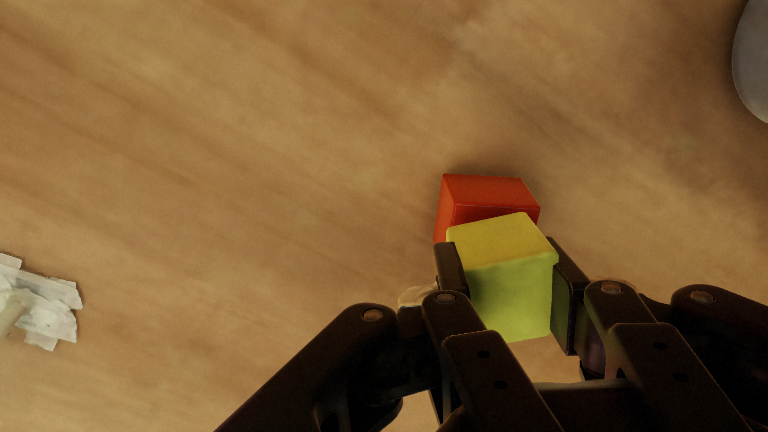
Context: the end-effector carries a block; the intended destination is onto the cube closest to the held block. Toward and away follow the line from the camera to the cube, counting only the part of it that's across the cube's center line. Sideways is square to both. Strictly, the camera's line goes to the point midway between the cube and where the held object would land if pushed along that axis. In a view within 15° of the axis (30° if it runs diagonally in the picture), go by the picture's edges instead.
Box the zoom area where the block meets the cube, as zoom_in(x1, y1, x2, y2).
zoom_in(360, 120, 580, 340)
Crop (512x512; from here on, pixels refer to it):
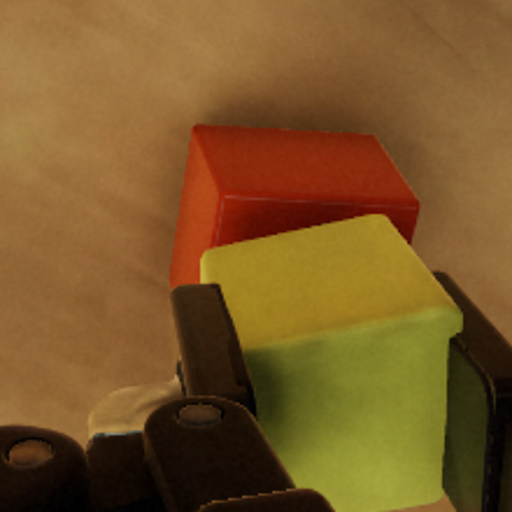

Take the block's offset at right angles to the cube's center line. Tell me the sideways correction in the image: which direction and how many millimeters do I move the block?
Right, 3.6 mm

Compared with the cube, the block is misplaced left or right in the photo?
Left

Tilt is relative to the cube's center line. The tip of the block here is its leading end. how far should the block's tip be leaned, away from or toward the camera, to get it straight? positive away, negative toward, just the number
-7°

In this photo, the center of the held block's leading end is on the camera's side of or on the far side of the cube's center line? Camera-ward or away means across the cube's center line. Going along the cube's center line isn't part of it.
Camera's side

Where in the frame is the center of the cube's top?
[304, 287]

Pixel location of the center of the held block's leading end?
[291, 314]

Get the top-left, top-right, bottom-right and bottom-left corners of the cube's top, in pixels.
[218, 192], [424, 202], [382, 373], [191, 366]

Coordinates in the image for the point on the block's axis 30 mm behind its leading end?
[336, 412]

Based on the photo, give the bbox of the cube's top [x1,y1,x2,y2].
[191, 192, 424, 373]

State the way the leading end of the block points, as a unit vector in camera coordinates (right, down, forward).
[0.00, -0.35, 0.94]

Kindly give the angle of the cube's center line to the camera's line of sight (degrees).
34 degrees

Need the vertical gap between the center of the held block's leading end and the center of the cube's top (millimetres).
9.6 mm

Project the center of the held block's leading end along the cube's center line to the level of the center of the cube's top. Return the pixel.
[277, 282]

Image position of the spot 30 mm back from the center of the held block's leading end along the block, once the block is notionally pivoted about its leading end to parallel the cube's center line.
[344, 434]
